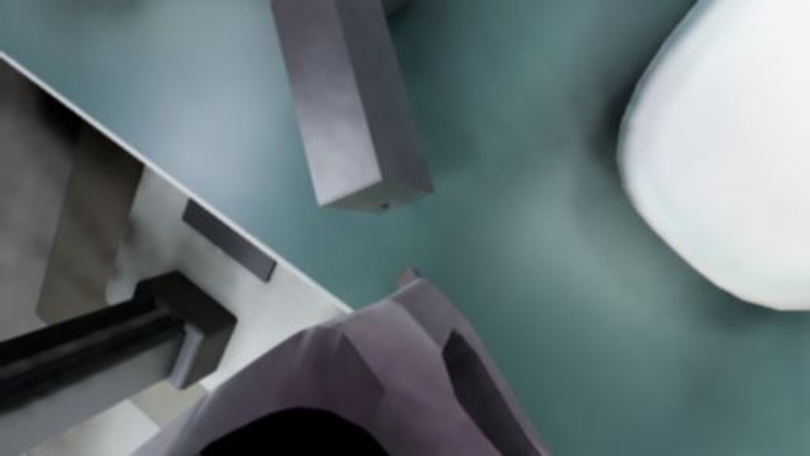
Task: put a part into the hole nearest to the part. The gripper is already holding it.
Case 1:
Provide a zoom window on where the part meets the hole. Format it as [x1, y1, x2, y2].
[310, 160, 470, 320]
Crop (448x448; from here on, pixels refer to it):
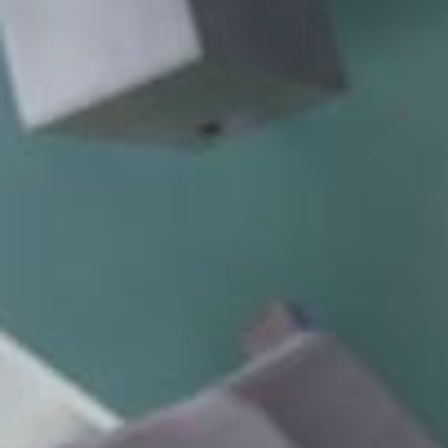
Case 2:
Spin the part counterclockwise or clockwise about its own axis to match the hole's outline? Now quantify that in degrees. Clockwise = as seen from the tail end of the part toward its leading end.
Unclear from this view: probably between 12 degrees clockwise and 18 degrees counterclockwise. A closer look or another angle would help.
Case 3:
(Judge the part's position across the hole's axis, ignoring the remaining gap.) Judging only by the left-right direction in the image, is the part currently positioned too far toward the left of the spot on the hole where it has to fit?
Yes
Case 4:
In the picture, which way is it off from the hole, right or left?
left
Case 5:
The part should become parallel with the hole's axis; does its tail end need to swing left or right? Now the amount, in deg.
Left, 18 degrees
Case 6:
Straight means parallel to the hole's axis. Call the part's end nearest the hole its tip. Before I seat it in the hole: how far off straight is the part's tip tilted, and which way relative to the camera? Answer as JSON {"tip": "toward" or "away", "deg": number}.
{"tip": "away", "deg": 7}
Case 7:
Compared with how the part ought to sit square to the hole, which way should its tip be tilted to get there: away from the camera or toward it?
Toward it
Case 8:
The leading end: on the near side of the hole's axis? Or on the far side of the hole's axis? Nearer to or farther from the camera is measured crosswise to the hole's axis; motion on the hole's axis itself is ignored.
Far side
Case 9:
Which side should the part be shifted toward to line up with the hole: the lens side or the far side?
the lens side
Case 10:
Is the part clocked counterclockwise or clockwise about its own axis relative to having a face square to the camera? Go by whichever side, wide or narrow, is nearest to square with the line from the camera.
Counterclockwise
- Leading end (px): (263, 314)
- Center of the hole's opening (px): (235, 120)
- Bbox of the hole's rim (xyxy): [198, 106, 273, 134]
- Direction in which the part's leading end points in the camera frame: [-0.53, -0.80, 0.27]
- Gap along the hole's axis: 14 mm
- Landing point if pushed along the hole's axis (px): (215, 135)
